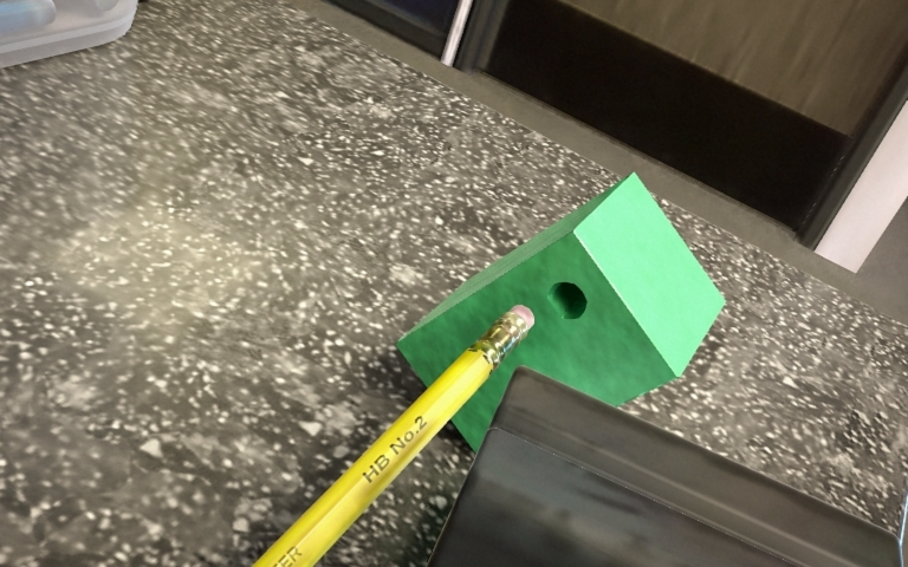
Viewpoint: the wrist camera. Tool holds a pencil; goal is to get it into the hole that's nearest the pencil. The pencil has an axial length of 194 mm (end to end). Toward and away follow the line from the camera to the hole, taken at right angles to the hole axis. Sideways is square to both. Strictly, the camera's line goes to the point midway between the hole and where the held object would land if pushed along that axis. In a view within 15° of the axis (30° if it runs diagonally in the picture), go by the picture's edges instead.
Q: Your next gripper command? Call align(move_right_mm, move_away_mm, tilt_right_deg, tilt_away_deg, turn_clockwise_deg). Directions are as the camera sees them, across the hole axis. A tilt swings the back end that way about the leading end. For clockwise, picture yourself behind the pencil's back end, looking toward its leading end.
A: align(5.0, -6.2, 0, -9, 0)
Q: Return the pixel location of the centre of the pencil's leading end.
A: (523, 315)
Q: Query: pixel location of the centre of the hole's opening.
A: (566, 300)
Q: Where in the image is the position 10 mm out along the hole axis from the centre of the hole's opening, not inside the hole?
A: (550, 319)
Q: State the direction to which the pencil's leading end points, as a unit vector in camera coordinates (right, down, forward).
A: [0.54, -0.49, 0.68]
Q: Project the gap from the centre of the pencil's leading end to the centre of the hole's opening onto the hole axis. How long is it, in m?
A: 0.0072 m
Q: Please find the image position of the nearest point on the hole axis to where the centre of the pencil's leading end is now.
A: (554, 313)
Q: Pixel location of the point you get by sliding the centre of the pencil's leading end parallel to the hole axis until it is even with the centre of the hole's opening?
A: (536, 302)
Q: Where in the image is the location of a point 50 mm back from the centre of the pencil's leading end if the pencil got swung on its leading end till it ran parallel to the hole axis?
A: (416, 425)
